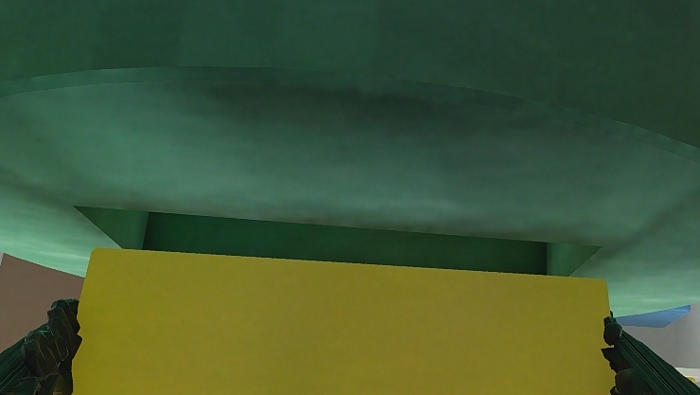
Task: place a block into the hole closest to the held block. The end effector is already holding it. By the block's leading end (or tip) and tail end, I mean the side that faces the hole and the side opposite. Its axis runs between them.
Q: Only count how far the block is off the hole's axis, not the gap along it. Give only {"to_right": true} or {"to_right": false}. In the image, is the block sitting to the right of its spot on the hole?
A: {"to_right": true}
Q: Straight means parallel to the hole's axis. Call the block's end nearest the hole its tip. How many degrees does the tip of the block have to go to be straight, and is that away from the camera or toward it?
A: 9°, toward the camera
